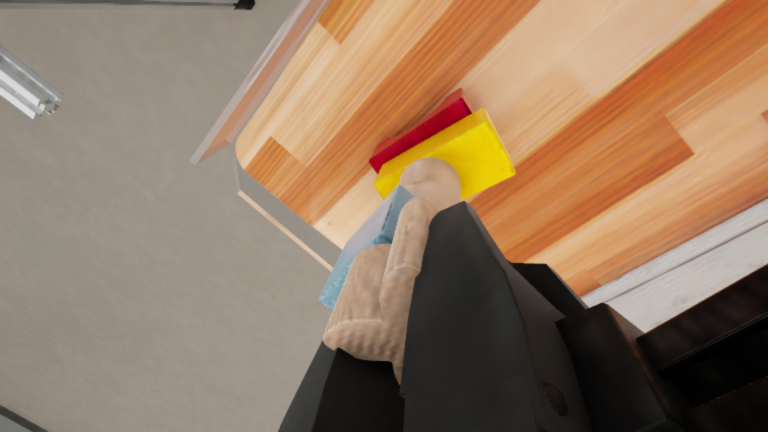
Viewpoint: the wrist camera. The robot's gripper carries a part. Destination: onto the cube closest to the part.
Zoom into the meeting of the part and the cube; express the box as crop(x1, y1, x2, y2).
crop(270, 0, 700, 430)
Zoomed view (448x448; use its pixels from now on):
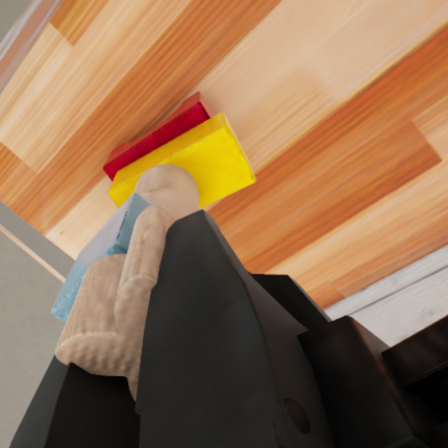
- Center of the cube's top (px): (129, 316)
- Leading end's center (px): (160, 271)
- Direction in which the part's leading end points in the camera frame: [0.16, -0.47, 0.87]
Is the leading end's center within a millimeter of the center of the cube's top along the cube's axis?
Yes
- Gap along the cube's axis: 0.6 mm
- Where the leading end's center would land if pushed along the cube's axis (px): (160, 270)
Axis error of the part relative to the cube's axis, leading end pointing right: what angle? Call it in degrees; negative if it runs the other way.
0
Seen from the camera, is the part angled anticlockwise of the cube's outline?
Yes
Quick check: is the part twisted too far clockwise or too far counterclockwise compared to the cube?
counterclockwise
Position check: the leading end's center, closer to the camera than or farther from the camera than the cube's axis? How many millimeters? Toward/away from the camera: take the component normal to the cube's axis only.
Closer, 15.2 mm
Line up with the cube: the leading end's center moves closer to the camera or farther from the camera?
Farther
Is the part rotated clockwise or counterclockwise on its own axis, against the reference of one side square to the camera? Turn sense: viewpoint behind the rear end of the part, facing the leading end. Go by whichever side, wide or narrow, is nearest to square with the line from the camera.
Clockwise
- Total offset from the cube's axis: 16.2 mm
